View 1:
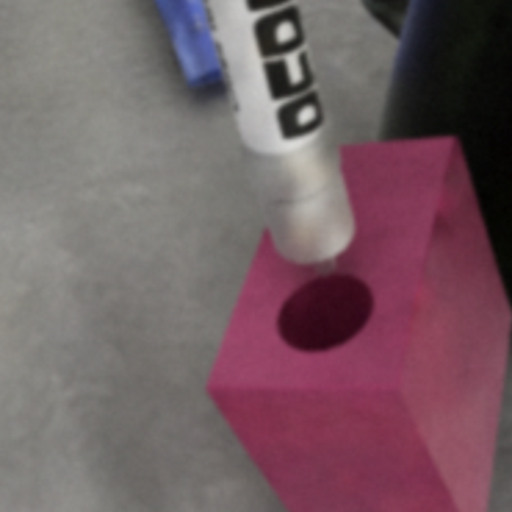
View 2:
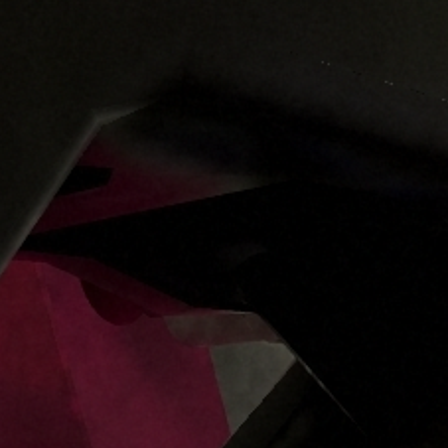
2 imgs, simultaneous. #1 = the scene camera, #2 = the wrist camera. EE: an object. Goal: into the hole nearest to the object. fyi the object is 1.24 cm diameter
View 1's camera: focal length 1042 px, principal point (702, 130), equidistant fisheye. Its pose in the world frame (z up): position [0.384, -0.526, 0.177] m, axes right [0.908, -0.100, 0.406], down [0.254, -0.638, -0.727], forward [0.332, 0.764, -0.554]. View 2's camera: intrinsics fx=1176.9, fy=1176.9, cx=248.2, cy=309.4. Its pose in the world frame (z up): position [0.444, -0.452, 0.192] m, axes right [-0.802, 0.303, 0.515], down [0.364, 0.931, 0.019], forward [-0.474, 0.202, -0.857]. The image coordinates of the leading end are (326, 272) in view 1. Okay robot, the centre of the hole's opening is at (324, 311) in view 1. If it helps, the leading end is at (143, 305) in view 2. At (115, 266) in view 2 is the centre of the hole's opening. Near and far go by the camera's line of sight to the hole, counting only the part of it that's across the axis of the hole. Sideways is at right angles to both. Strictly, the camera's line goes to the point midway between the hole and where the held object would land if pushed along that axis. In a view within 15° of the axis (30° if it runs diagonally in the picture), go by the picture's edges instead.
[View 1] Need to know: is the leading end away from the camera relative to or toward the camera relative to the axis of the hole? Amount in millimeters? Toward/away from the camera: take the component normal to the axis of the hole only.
away, 4.6 mm
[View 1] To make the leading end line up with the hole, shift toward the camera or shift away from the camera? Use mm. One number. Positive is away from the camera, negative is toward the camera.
-4.6
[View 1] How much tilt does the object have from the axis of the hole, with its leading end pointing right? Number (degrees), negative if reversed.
-4.8
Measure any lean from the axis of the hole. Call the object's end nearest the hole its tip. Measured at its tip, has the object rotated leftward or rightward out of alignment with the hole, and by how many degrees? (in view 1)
Leftward, 4.8°
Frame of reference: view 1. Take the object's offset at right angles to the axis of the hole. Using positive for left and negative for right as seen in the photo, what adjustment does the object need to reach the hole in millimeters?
+2.6 mm
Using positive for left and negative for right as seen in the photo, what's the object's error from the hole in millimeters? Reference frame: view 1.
-2.6 mm
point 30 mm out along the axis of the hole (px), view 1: (248, 143)
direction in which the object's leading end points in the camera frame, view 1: [-0.01, 0.78, 0.62]
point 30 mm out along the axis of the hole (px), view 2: (336, 223)
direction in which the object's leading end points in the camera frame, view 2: [-0.80, 0.10, 0.60]
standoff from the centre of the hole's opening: 2.3 mm
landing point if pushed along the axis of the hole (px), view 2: (128, 308)
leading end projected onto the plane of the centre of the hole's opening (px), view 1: (332, 284)
